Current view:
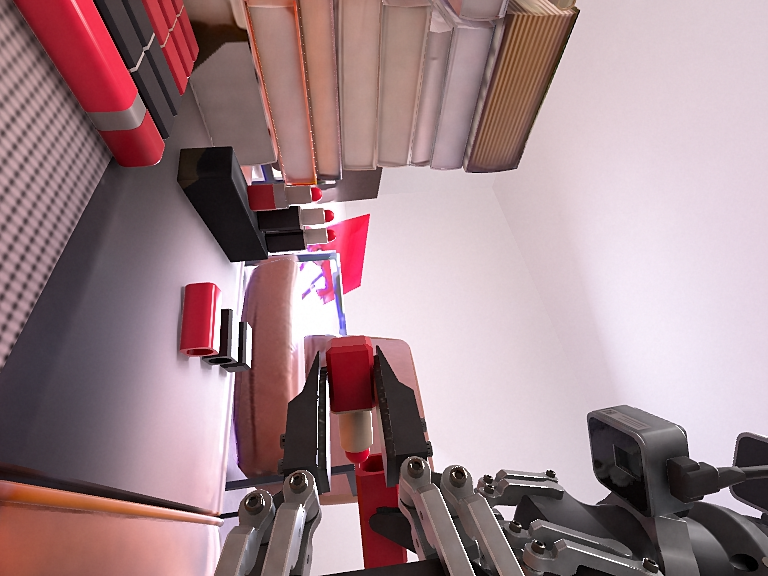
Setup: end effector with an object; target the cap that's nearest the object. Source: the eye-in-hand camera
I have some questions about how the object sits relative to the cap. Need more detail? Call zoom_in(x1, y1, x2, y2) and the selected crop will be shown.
zoom_in(270, 360, 430, 520)
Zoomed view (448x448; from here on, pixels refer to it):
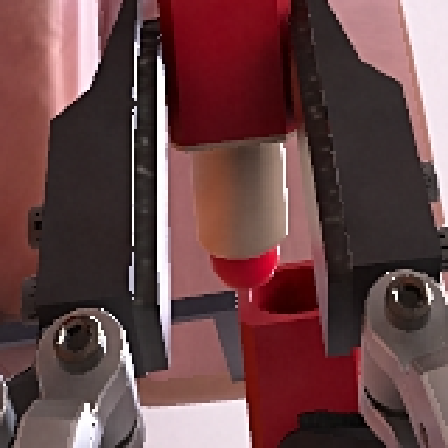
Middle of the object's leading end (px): (247, 282)
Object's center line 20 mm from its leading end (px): (238, 172)
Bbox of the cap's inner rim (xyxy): [249, 266, 343, 313]
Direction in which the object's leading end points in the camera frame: [0.06, 0.99, 0.15]
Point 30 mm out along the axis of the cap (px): (280, 119)
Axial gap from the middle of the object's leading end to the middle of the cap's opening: 4 mm
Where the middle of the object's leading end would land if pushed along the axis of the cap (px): (249, 304)
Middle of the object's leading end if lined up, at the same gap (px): (294, 267)
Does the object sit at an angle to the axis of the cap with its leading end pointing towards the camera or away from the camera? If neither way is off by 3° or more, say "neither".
Away
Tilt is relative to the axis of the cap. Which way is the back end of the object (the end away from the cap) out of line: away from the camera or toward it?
Toward it
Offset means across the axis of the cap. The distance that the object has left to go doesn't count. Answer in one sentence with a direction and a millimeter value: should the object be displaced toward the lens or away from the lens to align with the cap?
It should be displaced 3 mm away from the lens.
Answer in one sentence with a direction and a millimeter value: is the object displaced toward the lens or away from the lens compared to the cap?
It is displaced 3 mm toward the lens.
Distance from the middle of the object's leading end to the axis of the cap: 9 mm
